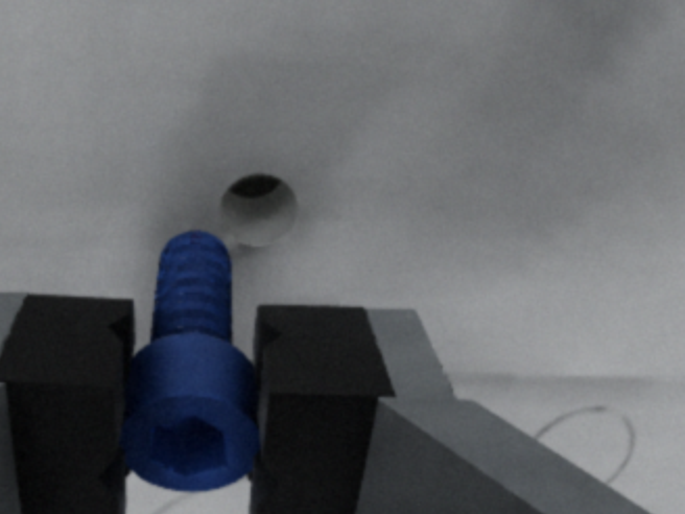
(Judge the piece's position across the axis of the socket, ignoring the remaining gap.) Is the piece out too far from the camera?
Yes
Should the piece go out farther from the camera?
No
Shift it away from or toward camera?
Toward
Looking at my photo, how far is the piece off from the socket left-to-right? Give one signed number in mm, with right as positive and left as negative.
-8 mm
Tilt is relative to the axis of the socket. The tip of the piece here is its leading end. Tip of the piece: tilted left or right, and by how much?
Right by 2°
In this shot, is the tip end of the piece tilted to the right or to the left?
It's tilted to the right.
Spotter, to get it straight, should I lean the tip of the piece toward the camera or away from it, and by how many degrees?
Away from the camera, 6°
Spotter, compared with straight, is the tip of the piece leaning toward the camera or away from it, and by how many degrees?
Toward the camera, 6°
